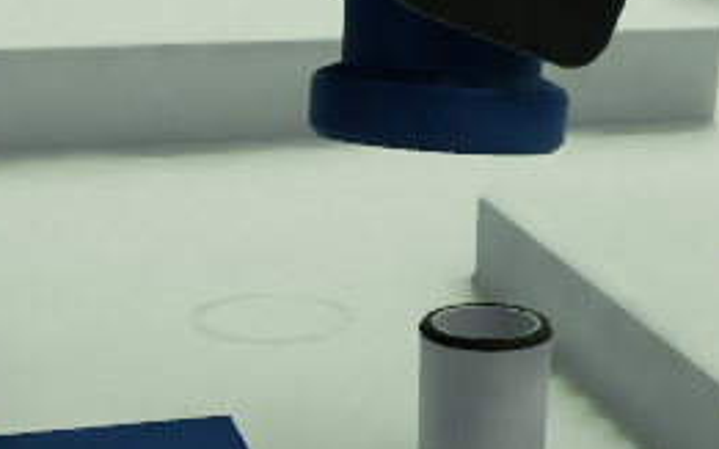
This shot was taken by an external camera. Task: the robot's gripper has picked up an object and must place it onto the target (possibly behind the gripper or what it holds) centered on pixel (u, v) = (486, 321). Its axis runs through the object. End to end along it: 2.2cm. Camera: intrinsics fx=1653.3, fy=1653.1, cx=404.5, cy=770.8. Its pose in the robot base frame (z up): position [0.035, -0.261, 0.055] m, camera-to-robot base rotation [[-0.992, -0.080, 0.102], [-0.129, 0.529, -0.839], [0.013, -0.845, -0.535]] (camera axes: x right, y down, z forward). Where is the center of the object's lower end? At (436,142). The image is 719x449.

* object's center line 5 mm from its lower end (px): (443,47)
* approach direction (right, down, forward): [-0.01, 0.84, 0.53]
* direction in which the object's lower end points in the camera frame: [-0.07, 0.90, 0.43]
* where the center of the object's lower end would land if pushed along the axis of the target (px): (431,334)
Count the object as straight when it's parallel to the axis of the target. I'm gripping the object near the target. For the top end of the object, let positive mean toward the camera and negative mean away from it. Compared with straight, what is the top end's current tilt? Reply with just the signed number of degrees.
-7
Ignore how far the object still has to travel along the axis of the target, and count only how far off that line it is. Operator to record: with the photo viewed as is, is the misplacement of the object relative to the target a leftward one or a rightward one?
Leftward
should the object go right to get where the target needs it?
yes
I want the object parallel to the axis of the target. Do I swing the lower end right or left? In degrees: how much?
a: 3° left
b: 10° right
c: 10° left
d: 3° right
d
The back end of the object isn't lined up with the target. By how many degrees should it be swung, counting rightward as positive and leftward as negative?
-3°
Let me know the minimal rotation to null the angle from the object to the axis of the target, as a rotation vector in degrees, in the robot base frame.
[-7, 2, 0]
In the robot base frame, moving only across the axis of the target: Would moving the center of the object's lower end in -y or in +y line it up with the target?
-y
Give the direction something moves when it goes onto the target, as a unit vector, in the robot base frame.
[0.00, 0.00, -1.00]
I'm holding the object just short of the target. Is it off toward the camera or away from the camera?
It's off toward the camera.
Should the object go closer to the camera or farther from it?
Farther
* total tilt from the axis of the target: 8°
